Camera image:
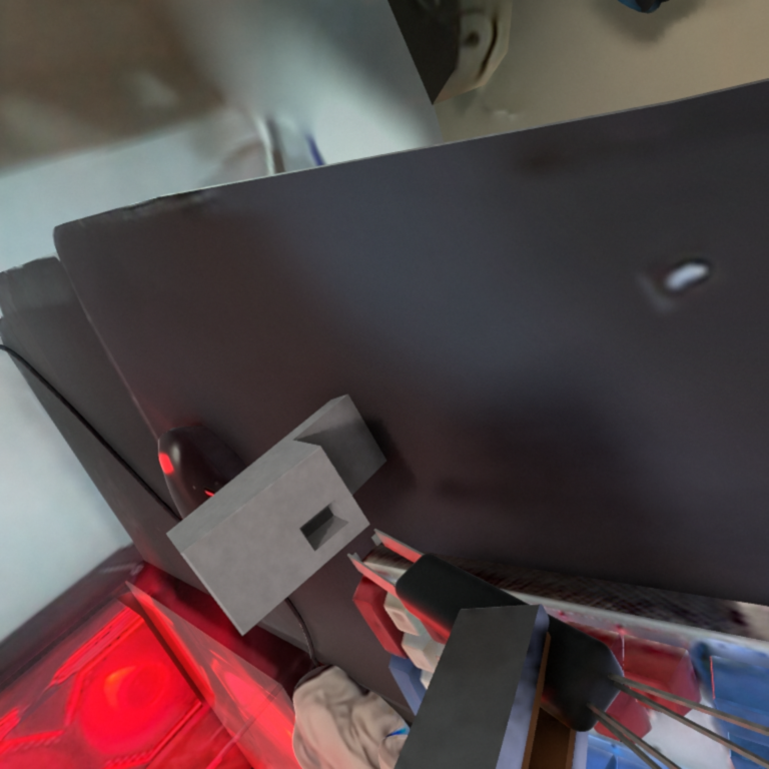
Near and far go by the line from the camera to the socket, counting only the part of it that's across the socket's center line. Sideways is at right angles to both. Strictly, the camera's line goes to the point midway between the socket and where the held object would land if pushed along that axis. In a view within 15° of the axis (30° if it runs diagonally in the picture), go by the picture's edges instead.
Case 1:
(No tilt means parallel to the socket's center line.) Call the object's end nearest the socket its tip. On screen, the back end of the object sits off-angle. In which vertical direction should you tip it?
Up

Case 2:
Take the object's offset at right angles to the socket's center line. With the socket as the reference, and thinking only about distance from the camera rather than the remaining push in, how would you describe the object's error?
Further from the camera than the target
